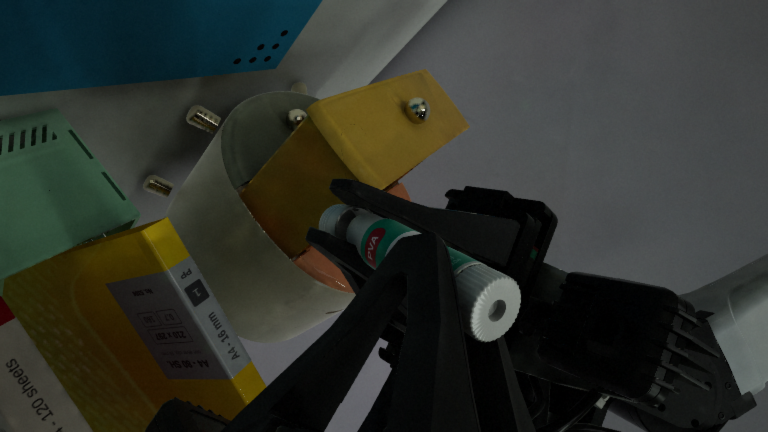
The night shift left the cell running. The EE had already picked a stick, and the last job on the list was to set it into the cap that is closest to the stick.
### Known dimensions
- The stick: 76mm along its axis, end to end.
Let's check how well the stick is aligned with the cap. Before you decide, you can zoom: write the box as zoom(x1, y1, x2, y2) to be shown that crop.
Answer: zoom(330, 180, 430, 280)
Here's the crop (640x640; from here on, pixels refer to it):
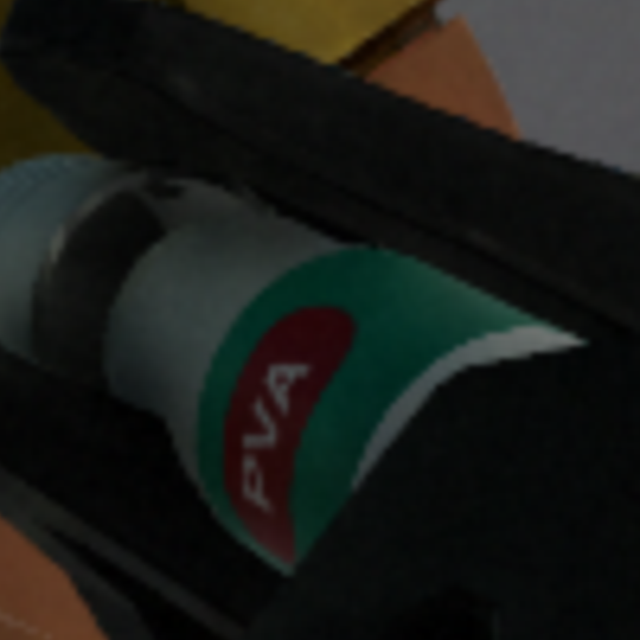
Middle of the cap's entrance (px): (172, 318)
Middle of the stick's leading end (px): (210, 331)
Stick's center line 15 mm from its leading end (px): (331, 402)
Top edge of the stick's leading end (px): (245, 212)
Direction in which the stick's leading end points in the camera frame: [-0.51, -0.25, 0.82]
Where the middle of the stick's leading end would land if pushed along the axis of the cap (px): (193, 327)
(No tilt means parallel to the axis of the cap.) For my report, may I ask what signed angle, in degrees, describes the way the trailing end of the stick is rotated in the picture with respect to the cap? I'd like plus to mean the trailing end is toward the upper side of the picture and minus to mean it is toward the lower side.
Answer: -11°
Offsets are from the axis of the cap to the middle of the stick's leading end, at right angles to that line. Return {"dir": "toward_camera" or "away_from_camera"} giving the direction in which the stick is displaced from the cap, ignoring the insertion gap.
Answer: {"dir": "away_from_camera"}
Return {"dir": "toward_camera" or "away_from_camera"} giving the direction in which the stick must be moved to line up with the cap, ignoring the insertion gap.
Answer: {"dir": "toward_camera"}
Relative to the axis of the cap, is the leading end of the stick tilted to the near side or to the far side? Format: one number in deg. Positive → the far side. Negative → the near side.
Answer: -7
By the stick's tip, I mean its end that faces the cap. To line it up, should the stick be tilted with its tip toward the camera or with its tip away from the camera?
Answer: Tilt it 7° with its tip away from the camera.
